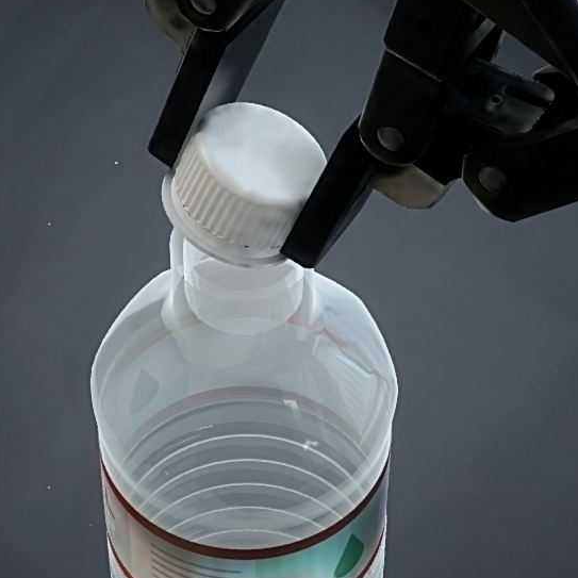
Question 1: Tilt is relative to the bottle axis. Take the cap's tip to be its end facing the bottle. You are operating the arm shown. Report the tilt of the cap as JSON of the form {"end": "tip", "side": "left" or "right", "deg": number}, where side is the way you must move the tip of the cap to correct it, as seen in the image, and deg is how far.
{"end": "tip", "side": "right", "deg": 21}

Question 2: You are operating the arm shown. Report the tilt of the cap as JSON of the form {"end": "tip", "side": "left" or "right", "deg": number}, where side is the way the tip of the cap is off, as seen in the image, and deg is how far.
{"end": "tip", "side": "left", "deg": 21}

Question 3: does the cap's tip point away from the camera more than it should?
no

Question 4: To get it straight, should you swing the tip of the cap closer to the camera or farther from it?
farther

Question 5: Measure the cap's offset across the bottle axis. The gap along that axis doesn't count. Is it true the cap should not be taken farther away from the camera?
Yes

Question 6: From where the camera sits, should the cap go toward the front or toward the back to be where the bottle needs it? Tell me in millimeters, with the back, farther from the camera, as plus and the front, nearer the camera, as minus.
-1.7 mm

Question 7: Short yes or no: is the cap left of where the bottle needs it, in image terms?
Yes

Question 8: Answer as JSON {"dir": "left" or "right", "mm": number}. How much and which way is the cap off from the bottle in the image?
{"dir": "left", "mm": 2.2}

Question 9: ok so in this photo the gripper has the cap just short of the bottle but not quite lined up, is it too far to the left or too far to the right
too far to the left
